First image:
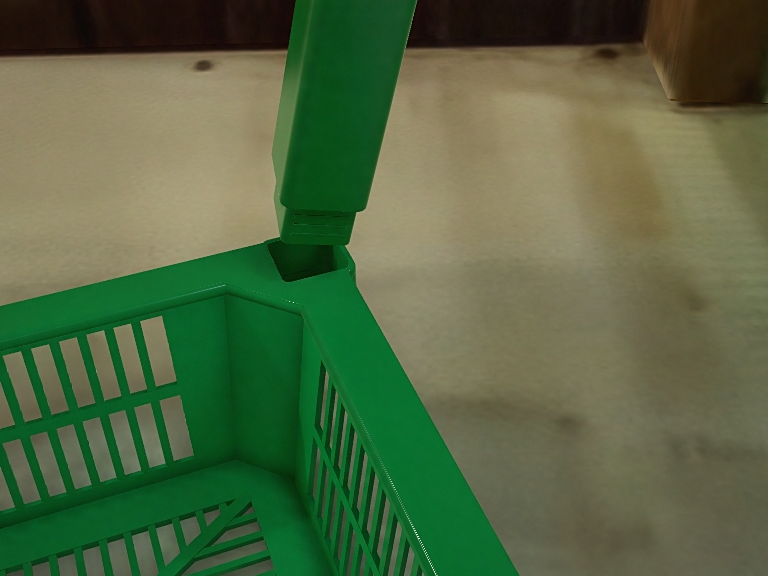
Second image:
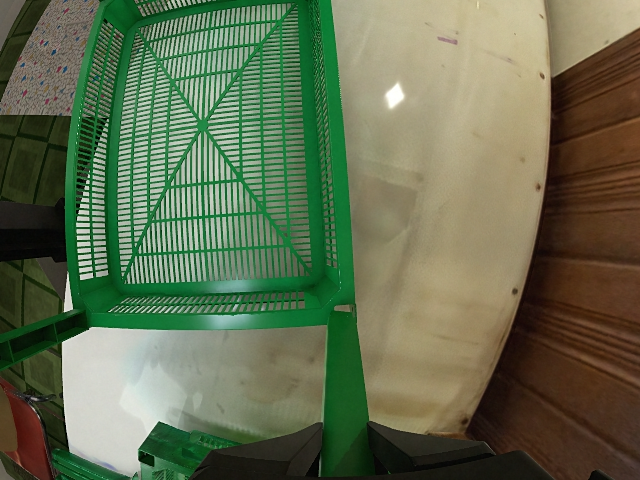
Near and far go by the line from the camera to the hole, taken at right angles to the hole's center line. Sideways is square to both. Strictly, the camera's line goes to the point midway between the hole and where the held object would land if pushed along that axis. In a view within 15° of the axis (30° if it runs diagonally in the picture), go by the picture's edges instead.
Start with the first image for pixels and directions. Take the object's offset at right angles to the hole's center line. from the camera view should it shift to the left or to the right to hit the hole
to the left

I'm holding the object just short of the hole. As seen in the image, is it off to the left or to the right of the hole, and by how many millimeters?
To the right, 2 mm

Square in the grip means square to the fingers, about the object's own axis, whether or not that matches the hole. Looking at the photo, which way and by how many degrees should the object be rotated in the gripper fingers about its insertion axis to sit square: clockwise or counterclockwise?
counterclockwise, 9°

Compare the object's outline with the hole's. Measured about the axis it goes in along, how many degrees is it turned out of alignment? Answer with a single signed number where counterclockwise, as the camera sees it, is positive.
-10 degrees

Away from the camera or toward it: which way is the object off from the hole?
toward

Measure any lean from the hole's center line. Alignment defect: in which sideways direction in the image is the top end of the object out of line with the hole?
Right

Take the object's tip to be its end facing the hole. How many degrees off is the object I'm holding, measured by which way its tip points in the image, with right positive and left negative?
-13°

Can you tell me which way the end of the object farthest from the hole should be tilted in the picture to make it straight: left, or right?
Left

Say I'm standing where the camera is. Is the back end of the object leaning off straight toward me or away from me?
Toward
